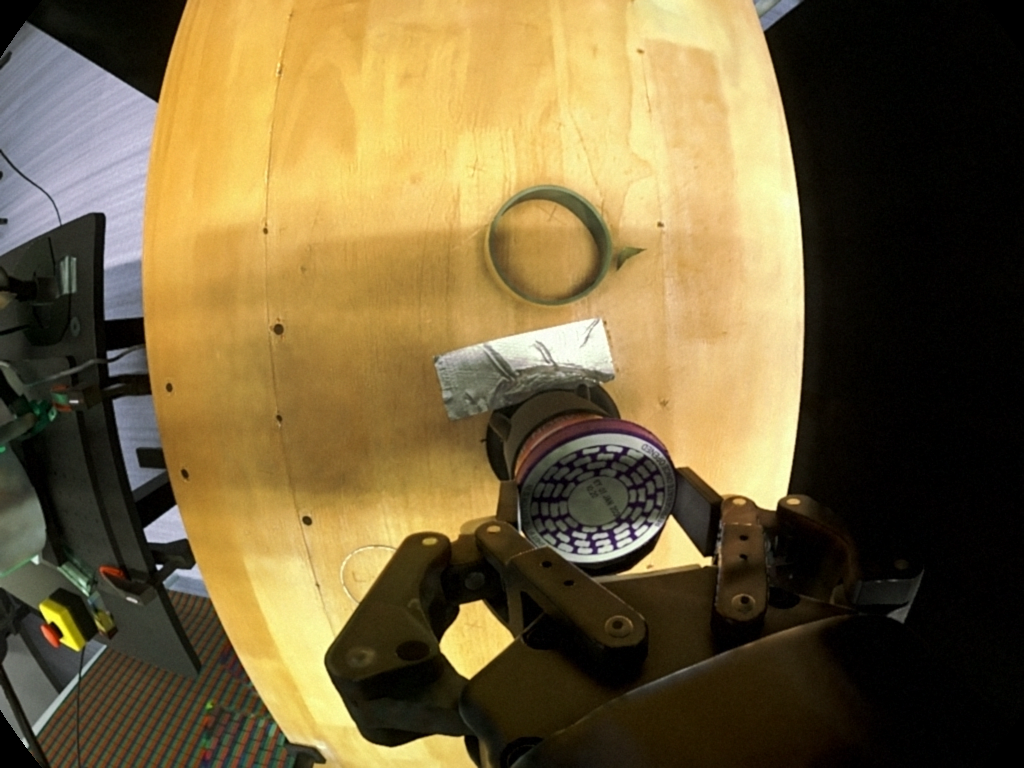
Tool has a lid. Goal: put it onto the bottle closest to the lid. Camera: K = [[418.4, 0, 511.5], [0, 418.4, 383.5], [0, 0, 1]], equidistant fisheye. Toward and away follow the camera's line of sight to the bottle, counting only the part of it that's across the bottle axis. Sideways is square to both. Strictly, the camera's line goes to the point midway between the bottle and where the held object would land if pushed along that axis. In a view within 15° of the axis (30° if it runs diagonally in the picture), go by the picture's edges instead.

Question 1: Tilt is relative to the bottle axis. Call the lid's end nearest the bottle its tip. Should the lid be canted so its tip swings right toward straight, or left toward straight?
Left
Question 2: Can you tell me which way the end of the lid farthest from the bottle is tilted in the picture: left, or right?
Left
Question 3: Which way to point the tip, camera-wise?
Away from the camera.
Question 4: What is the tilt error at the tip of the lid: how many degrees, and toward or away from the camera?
7° toward the camera
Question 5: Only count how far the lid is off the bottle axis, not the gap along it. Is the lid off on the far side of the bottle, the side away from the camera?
No
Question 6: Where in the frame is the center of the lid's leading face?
(595,491)
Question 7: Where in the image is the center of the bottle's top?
(607,527)
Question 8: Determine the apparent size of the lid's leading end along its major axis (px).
164 px
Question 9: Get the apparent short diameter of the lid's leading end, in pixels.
130 px
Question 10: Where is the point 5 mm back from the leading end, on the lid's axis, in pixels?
(597,499)
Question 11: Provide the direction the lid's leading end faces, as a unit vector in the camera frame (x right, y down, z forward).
[-0.01, -0.35, 0.94]
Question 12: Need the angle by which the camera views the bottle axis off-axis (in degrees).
34 degrees
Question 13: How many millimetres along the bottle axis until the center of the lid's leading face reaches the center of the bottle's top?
12 mm
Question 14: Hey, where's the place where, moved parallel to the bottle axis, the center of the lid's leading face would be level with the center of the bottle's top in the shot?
(588,480)
